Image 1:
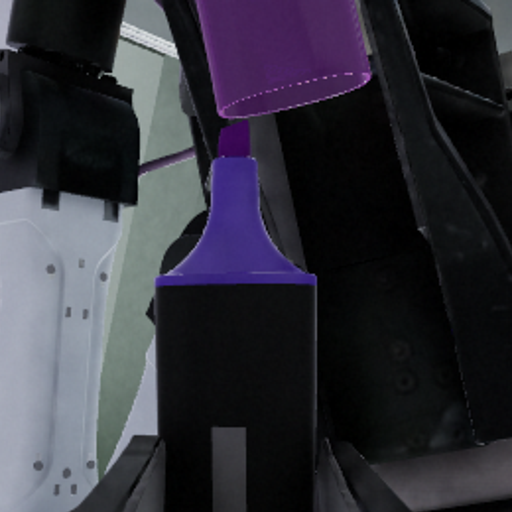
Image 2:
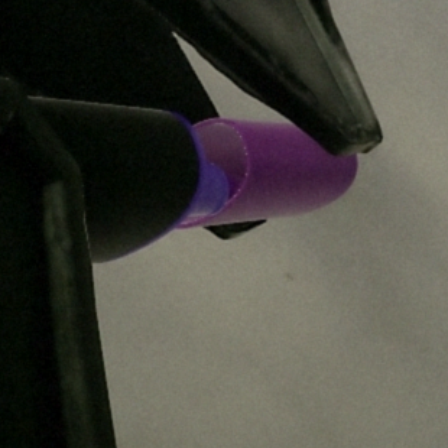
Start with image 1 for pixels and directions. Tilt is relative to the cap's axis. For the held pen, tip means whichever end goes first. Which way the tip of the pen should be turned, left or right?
It should be turned to the left.
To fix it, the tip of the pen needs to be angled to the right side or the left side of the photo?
It needs to be angled to the left side.
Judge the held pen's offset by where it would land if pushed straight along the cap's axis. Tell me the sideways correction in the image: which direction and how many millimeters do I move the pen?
Right, 10.7 mm
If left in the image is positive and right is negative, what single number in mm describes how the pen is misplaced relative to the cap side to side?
+10.7 mm
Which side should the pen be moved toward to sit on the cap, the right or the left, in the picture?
right
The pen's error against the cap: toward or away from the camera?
Toward
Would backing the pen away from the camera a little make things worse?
No
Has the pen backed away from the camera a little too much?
No
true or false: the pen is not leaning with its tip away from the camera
false
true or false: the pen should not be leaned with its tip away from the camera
true
